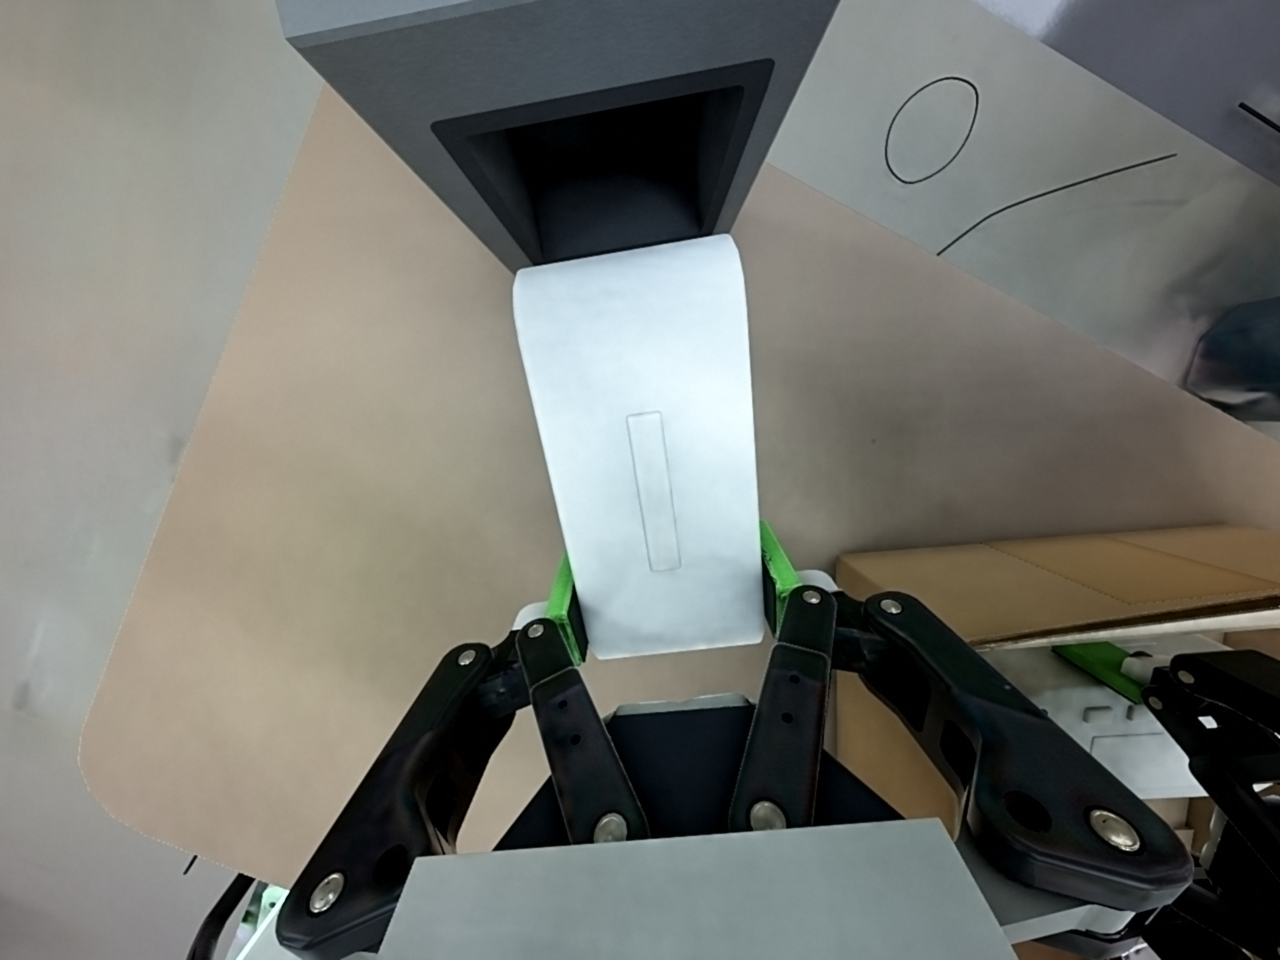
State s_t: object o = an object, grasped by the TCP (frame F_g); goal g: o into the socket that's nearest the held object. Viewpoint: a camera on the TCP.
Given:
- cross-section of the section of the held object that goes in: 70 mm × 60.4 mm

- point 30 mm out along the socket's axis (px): (630, 298)
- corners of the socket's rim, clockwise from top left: (460, 137), (748, 83), (701, 233), (543, 260)
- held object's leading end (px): (624, 261)
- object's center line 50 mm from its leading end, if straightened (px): (648, 416)
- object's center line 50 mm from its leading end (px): (646, 414)
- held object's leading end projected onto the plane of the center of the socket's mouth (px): (615, 199)

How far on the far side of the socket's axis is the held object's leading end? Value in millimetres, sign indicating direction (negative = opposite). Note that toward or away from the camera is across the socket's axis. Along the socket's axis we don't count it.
0.2

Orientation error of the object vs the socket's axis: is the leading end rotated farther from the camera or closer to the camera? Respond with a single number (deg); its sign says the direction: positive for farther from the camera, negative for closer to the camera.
-9
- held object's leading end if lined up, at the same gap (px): (624, 260)
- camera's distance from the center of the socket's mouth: 15.4 cm
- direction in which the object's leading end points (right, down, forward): [-0.15, -0.94, -0.32]

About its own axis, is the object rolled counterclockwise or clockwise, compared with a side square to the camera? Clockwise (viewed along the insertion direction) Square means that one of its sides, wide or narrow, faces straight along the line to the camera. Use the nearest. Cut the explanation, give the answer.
counterclockwise
